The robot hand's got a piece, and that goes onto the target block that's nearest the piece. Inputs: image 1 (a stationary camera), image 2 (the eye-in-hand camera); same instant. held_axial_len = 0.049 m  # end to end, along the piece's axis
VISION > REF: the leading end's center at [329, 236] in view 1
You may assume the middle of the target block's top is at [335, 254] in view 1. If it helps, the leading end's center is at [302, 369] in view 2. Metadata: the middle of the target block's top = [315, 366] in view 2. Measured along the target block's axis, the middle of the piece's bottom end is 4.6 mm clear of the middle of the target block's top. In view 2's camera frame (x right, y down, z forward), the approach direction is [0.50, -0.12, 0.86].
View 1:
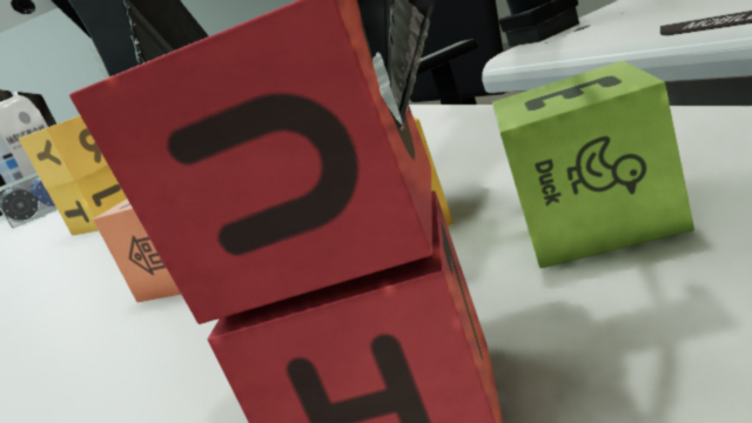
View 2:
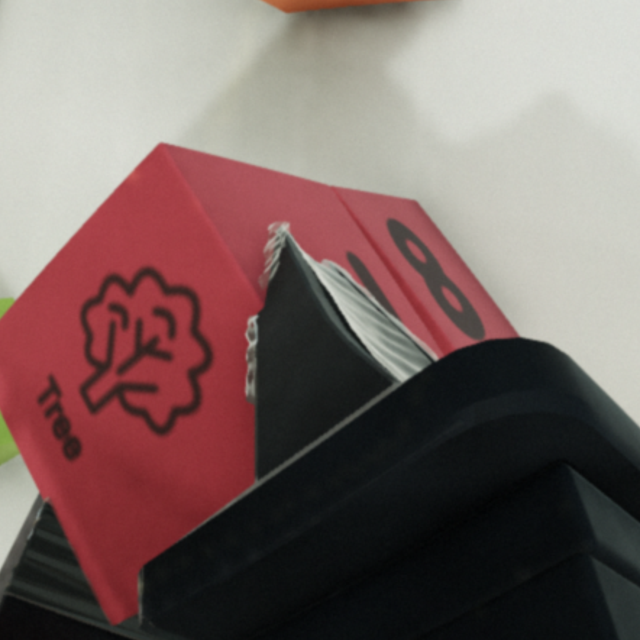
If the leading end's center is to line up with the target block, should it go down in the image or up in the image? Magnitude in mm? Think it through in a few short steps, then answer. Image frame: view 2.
Leading end at [302, 369], target block at [315, 366]
Gap along the axis ≈ 4.6 mm
Pushed straight on, it lands at [313, 366]
Its miss has a component of 0.9 px up in the image
Scale that way ≈ 5.2 px/mm
Offset = 0.9 / 5.2 = 0.2 mm
Final answer: down, 0.2 mm

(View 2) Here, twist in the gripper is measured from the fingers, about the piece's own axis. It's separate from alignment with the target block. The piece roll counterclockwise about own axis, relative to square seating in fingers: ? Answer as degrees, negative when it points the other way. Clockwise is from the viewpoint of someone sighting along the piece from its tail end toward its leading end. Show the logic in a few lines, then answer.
Across its leading end, its midline runs from [237, 264] to [372, 482]
Square in the fingers, that would run from [234, 266] to [375, 480]
So it's rolled about 2° clockwise
Final answer: -2

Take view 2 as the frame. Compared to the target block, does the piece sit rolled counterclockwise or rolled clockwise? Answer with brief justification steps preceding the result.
Across its leading end, its midline runs from [237, 264] to [372, 482]
Matched to the target block, that would run from [234, 267] to [376, 479]
So it's rolled about 2° clockwise
Final answer: clockwise
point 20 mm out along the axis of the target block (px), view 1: [303, 175]
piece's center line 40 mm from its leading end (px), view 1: [255, 70]
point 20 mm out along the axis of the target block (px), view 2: [263, 383]
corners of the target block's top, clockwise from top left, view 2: [168, 340], [330, 182], [493, 398], [300, 535]
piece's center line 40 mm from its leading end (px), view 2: [171, 394]
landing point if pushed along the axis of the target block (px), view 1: [336, 254]
